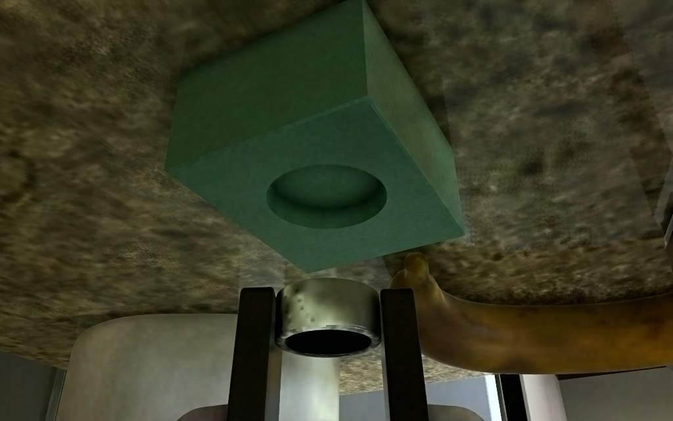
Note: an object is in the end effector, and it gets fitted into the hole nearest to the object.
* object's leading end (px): (327, 297)
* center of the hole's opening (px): (326, 199)
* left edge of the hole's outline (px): (266, 200)
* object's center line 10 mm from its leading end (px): (328, 339)
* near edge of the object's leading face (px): (327, 276)
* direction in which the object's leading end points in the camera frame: [-0.01, -0.87, 0.50]
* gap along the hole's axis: 24 mm
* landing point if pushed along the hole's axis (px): (326, 208)

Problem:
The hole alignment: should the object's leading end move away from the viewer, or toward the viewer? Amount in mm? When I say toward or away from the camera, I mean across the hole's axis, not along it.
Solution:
toward, 5 mm

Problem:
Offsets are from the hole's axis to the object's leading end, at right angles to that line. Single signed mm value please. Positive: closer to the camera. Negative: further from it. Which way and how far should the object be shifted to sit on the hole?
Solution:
5

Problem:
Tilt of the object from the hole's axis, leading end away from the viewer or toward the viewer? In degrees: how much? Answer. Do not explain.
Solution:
toward, 1°

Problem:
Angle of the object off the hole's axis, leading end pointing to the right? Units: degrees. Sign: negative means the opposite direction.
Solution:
0

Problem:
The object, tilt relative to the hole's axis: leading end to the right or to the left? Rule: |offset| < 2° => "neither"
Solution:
neither
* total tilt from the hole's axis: 1°
